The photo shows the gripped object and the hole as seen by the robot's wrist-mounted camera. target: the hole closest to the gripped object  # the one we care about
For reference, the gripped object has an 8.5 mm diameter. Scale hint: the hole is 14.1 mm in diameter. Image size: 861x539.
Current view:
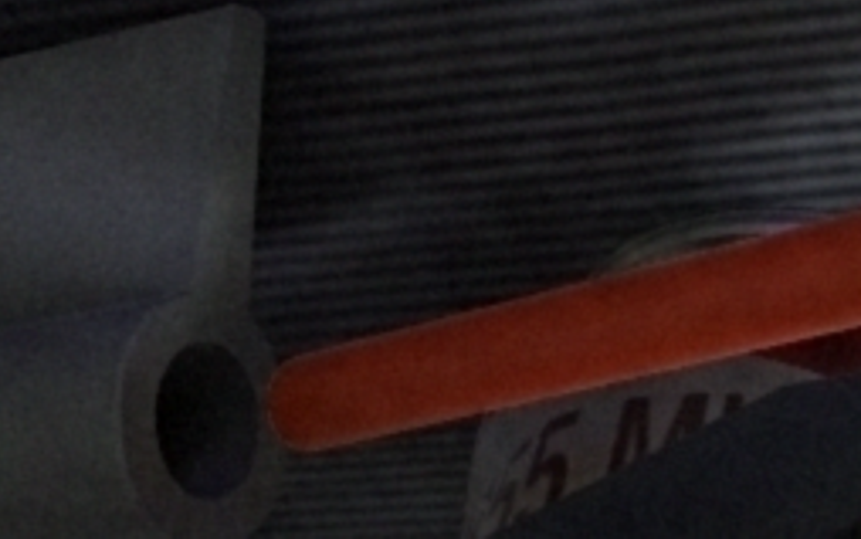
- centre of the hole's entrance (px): (208,420)
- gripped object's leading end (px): (303,403)
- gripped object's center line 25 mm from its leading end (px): (505,354)
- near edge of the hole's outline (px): (155,429)
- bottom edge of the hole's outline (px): (217,500)
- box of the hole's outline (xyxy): [155, 341, 259, 500]
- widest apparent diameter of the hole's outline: 161 px
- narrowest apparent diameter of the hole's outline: 103 px
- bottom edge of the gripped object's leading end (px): (311,451)
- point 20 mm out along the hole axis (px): (399,386)
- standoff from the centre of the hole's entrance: 8 mm
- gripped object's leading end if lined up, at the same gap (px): (288,406)
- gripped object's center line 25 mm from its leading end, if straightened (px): (547,360)
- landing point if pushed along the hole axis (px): (224,418)
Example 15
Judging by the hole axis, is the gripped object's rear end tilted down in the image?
no
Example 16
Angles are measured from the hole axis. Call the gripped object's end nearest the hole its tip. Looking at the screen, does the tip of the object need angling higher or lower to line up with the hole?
Higher
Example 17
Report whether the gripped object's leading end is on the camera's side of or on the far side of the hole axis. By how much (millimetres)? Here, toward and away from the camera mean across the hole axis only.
2 mm to the far side
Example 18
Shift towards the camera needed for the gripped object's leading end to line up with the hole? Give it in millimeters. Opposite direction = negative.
2
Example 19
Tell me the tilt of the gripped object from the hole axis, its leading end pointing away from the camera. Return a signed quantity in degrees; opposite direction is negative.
13
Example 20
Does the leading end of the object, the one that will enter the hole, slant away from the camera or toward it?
away
